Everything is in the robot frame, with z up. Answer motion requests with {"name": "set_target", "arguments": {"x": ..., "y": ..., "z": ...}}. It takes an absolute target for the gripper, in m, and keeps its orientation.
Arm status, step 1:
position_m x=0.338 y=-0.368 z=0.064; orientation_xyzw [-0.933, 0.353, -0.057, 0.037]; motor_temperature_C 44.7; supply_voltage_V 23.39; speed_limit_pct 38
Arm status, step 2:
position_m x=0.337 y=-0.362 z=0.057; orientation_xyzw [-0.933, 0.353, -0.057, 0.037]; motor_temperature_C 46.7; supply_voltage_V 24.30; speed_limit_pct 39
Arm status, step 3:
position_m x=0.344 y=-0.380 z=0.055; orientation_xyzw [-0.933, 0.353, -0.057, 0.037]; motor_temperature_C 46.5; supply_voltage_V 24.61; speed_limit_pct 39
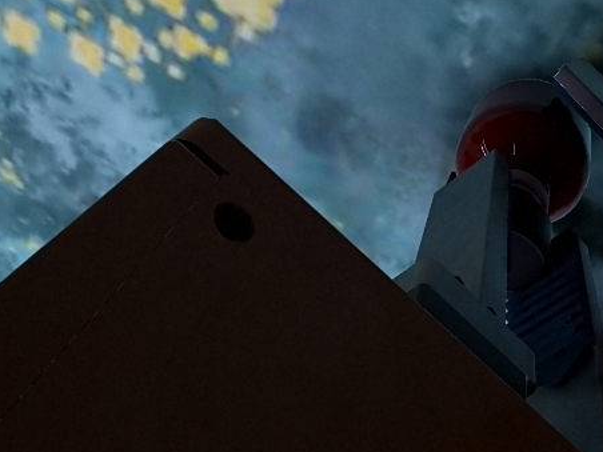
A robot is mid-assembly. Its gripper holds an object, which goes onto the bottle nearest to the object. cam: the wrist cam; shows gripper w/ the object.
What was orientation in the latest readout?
[-0.933, 0.353, -0.057, 0.037]
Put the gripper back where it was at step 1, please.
{"name": "set_target", "arguments": {"x": 0.338, "y": -0.368, "z": 0.064}}
